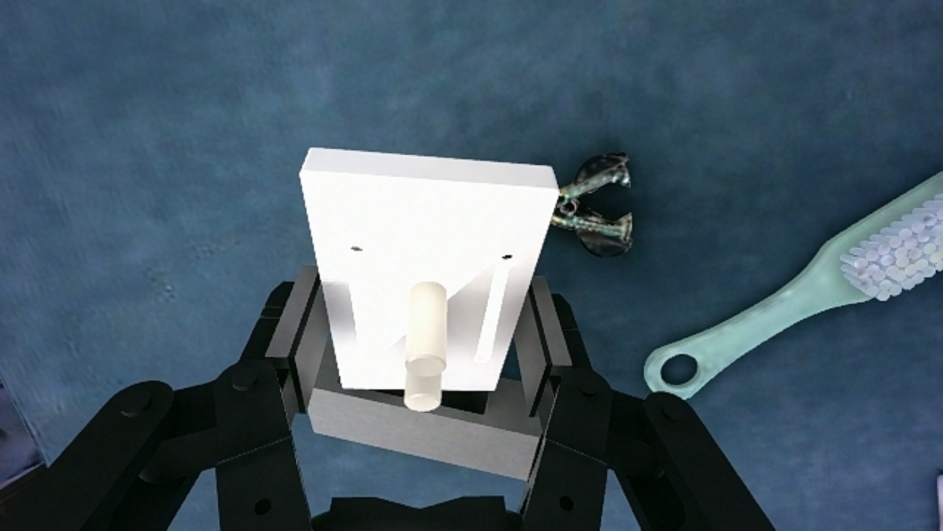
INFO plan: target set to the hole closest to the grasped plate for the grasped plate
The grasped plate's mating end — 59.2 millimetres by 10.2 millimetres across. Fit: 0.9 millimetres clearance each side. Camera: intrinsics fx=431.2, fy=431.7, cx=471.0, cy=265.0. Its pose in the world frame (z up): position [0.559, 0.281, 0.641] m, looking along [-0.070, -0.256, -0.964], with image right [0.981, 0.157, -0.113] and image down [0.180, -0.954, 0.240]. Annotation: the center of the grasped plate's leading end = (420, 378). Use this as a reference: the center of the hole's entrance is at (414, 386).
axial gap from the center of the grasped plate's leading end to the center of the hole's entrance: 5.6 mm
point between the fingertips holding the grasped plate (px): (426, 296)
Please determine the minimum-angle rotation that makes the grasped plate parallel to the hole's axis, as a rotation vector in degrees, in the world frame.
[-4, -1, 2]
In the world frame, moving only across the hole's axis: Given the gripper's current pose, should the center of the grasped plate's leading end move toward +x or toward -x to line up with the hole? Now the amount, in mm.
-x, 2.4 mm
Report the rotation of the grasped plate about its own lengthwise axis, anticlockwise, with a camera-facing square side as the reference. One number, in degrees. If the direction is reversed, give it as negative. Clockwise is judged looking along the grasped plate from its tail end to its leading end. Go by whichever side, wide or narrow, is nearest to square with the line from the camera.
1
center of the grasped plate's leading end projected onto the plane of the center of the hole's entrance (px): (420, 386)
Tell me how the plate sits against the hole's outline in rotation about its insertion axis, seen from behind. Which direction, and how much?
Counterclockwise, 13 degrees
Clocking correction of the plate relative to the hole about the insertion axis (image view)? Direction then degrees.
CW 13 deg
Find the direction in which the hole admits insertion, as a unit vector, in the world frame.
[-0.01, -0.89, -0.45]
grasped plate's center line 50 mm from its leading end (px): (425, 299)
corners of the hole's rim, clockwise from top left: (347, 358), (490, 389), (485, 415), (336, 382)
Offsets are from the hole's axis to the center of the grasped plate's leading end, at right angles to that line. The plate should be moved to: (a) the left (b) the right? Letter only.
a
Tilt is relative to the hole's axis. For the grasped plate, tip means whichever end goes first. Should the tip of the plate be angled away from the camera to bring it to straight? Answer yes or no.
no
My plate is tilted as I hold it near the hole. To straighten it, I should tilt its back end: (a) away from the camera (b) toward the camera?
a
